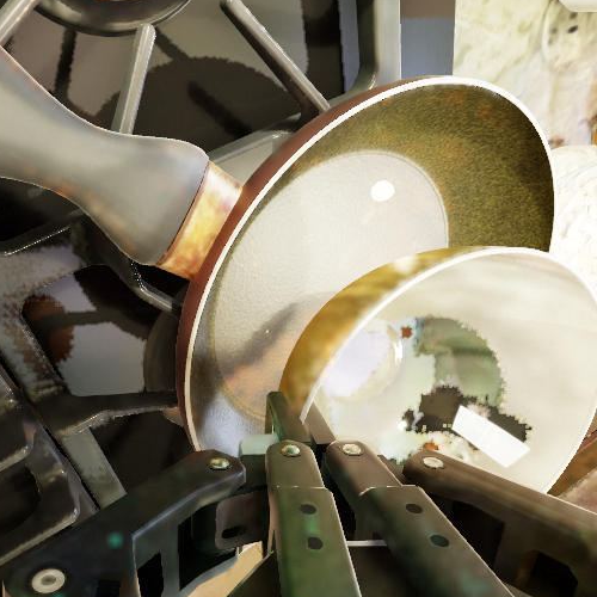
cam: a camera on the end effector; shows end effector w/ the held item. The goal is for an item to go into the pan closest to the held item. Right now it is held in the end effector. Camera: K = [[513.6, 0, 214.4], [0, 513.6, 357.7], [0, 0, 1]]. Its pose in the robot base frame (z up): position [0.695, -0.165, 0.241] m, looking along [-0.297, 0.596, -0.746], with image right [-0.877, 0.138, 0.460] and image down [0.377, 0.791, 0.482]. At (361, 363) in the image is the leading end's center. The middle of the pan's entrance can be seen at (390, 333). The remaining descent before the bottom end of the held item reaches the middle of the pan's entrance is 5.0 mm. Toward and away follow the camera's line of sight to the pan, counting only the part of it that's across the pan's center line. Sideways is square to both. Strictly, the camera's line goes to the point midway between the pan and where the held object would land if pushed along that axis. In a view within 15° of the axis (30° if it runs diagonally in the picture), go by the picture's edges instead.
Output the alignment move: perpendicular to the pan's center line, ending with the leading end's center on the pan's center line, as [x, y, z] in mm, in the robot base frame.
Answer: [-20.2, -3.8, 0.0]

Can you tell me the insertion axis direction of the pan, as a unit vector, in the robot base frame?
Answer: [0.00, 0.00, -1.00]

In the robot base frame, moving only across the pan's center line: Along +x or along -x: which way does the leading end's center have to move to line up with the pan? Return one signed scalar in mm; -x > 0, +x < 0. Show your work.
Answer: Move down in the image ≈ -17.4 mm, along [0.73, 0.68, 0.00]
Move farther from the camera ≈ 11.0 mm, along [-0.68, 0.73, 0.00]
x: -17.4 × 0.73 + 11.0 × -0.68 = -20.2 mm
Answer: 20.2

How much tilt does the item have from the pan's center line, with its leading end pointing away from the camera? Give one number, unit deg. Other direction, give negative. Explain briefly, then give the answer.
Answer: Leading end at (361, 363)
50 mm back along its center line: (440, 420)
If it were straight, that would be at (455, 431)
The difference has a component of 15.0 px closer to the camera
At about 1.34 px/mm, that's 15.0 / 1.34 = 11.2 mm
Its back end leans asin(11.2 / 50) = 13° that way, so its leading end points farther from the camera
Answer: 13

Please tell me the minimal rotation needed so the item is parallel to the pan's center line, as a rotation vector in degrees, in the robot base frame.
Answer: [-10, -8, 0]

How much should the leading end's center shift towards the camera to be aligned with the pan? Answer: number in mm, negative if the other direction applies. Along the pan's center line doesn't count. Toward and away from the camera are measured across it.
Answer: -11.0

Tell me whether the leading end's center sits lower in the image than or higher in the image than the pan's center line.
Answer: Lower
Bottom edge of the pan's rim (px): (264, 503)
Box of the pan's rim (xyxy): [189, 85, 551, 505]
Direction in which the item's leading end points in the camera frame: [-0.30, -0.39, 0.87]
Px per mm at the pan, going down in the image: 2.3
